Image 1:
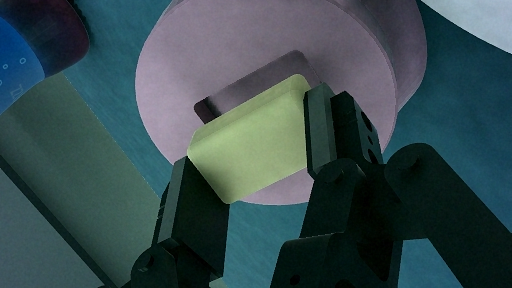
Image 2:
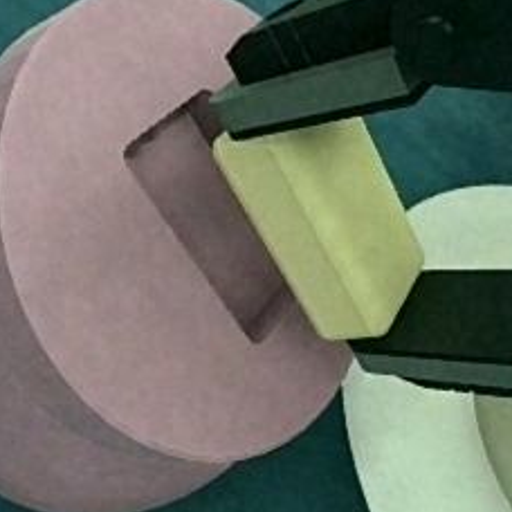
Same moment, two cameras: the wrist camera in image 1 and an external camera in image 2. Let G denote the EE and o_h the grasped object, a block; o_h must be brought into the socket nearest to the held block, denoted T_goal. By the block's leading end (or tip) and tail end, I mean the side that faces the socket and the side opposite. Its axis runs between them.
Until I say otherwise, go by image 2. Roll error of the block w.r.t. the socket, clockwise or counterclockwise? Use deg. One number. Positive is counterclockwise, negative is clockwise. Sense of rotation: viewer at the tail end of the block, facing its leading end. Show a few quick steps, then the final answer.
Across its leading end, its midline runs from (237, 113) to (344, 305)
Matched to the socket, that would run from (238, 113) to (343, 306)
So it's rolled about 0°
Answer: 0

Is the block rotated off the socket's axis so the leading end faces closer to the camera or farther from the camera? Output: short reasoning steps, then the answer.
If it were straight, the block would be seen about 49° from end-on
It's seen about 53° from end-on
Its tail end leans 53 - 49 = 4° farther from the camera, so its leading end points closer to the camera
Answer: closer

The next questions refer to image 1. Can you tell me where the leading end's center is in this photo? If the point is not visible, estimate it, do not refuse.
(264, 129)

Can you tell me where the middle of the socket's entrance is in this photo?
(263, 107)

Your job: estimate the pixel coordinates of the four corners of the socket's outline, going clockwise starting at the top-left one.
(188, 107), (297, 47), (340, 108), (233, 160)

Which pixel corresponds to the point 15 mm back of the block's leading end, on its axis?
(259, 153)

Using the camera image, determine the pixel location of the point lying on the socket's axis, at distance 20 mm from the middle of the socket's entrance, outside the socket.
(255, 141)

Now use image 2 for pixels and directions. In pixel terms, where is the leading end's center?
(294, 216)

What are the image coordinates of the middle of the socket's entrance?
(232, 218)

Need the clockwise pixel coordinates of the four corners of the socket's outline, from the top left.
(118, 153), (207, 80), (320, 267), (258, 353)

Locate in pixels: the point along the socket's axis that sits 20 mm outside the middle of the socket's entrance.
(310, 199)

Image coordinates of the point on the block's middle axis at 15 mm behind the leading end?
(364, 203)

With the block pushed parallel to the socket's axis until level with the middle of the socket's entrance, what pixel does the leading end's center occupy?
(239, 229)

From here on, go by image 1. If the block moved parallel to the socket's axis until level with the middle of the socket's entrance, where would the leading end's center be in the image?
(269, 104)
